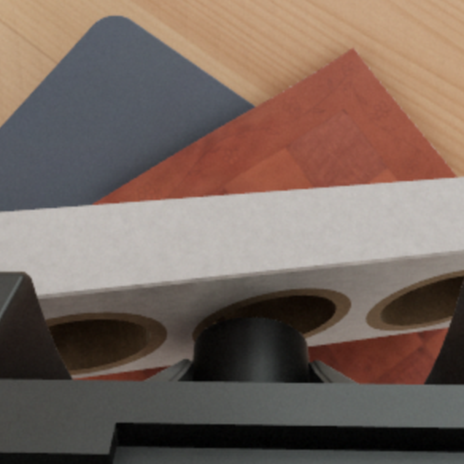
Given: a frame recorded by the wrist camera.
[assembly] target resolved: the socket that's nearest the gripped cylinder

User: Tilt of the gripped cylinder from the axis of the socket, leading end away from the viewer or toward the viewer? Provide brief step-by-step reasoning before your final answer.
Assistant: If it were straight, the gripped cylinder would be seen about 74° from end-on
It's seen about 61° from end-on
Its rear end leans 74 - 61 = 13° toward the viewer, so its leading end points away from the viewer
Answer: away
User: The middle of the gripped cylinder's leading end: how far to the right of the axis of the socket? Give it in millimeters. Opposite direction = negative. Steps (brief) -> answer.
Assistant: Leading end at (250,347), socket at (272,322)
Gap along the axis ≈ 6.1 mm
Pushed straight in, it lands at (246,323)
Its miss has a component of 25.9 px to the left
Scale that way ≈ 3.82 px/mm
Offset = 25.9 / 3.82 = 6.8 mm
Answer: -6.8
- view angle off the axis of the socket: 72°
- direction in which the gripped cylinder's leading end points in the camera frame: [0.02, -0.61, 0.79]
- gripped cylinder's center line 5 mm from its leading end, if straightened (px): (254,368)
